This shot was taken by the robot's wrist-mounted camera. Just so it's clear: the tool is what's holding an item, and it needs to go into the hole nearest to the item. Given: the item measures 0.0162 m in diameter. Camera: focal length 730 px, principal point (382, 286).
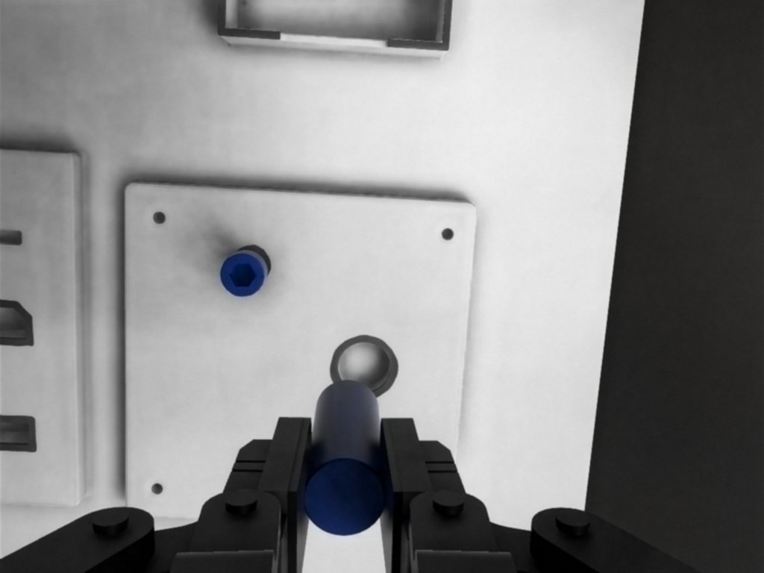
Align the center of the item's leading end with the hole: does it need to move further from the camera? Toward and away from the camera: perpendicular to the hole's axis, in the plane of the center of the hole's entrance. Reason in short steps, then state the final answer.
Leading end at (347, 409), hole at (364, 367)
Gap along the axis ≈ 48.2 mm
Pushed straight in, it lands at (349, 357)
Its miss has a component of 9.7 px nearer to the camera
Scale that way ≈ 2.97 px/mm
Offset = 9.7 / 2.97 = 3.3 mm
Answer: Yes
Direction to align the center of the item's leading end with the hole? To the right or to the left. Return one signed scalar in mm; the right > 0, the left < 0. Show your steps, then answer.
Leading end at (347, 409), hole at (364, 367)
Gap along the axis ≈ 48.2 mm
Pushed straight in, it lands at (349, 357)
Its miss has a component of 14.5 px to the left
Scale that way ≈ 3.08 px/mm
Offset = 14.5 / 3.08 = 4.7 mm
Answer: 4.7
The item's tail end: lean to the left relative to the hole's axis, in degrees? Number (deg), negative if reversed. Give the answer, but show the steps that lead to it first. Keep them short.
Leading end at (347, 409)
30 mm back along its center line: (345, 457)
If it were straight, that would be at (345, 456)
The difference has a component of 0.5 px to the right
At about 4.57 px/mm, that's 0.5 / 4.57 = 0.1 mm
Its tail end leans asin(0.1 / 30) = 0° that way
Answer: 0
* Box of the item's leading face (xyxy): [316, 379, 378, 438]
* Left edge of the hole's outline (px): (337, 367)
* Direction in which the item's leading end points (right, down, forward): [-0.03, -0.19, 0.98]
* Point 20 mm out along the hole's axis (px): (364, 387)
